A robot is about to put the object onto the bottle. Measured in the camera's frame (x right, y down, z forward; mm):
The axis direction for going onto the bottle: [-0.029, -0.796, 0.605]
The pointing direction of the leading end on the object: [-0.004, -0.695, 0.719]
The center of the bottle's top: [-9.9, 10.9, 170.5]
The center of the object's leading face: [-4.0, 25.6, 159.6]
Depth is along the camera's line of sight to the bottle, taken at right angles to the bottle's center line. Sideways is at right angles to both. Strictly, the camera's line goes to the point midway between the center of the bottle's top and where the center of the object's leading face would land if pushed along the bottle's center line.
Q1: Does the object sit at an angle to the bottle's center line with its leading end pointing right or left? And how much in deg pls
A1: Right, 2 degrees
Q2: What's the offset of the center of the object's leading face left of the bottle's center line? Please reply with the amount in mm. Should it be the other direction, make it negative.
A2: -5.4
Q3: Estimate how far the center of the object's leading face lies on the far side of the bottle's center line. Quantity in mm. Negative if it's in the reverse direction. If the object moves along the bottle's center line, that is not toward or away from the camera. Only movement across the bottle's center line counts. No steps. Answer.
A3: 0.1
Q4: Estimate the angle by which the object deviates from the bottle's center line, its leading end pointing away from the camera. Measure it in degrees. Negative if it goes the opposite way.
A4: 9
